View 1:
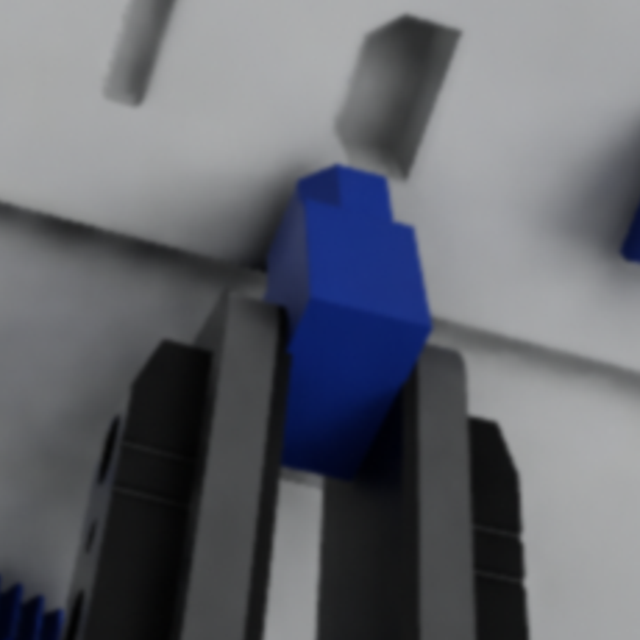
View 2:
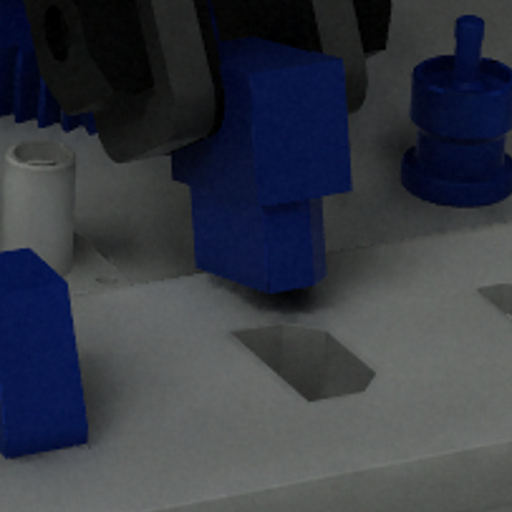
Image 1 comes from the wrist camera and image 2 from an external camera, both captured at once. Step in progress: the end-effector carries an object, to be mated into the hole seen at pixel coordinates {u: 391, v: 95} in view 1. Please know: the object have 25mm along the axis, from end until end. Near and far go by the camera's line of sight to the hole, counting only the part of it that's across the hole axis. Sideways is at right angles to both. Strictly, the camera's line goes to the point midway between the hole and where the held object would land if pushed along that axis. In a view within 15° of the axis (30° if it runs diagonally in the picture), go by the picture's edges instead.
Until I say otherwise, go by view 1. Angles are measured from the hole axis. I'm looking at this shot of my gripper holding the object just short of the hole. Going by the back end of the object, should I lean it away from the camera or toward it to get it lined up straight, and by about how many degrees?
Toward the camera, 11°
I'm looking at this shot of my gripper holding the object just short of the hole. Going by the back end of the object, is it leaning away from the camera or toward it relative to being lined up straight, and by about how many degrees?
Away from the camera, 11°
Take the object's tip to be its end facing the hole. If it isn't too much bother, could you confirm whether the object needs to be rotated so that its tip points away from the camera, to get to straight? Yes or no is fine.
Yes
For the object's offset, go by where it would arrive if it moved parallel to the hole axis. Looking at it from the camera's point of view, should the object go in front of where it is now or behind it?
front
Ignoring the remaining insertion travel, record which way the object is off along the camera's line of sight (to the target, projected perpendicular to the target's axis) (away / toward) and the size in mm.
Away, 11 mm
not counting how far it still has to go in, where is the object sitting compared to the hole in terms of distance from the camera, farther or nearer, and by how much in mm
farther, 11 mm
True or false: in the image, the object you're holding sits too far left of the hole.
True
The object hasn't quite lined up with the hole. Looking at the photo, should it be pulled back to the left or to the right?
It should be pulled back to the right.
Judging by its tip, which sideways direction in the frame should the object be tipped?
Left
